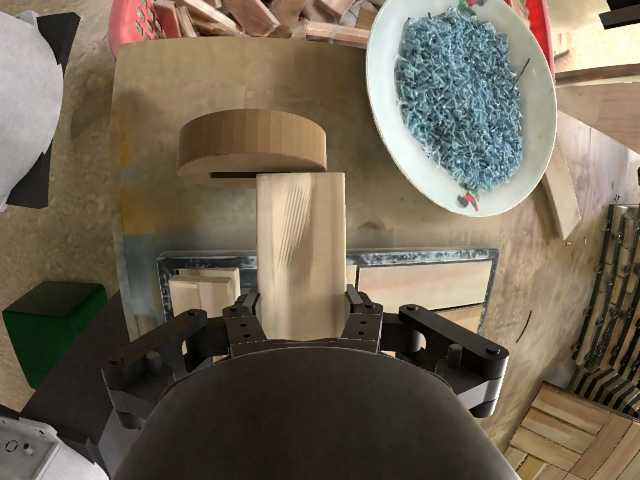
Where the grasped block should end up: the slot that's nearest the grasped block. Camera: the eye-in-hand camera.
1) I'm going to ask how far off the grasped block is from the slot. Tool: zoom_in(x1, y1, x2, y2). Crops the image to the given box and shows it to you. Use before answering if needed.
zoom_in(160, 110, 460, 410)
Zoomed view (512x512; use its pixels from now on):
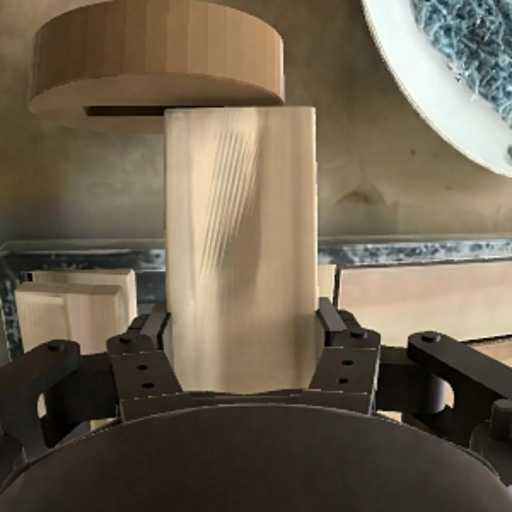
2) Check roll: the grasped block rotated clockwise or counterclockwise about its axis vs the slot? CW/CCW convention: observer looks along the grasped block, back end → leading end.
counterclockwise
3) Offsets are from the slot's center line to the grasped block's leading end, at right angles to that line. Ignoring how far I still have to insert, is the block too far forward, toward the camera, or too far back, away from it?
It's too far forward.
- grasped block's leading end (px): (239, 111)
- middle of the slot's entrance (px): (155, 111)
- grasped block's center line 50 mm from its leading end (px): (241, 267)
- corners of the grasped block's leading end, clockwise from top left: (163, 108), (315, 106), (310, 114), (170, 116)
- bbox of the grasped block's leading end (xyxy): [163, 106, 315, 116]
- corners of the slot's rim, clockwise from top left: (81, 106), (230, 106), (224, 116), (87, 116)
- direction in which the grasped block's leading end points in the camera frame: [-0.02, -1.00, -0.01]
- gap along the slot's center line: 2 mm
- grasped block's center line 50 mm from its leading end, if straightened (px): (241, 268)
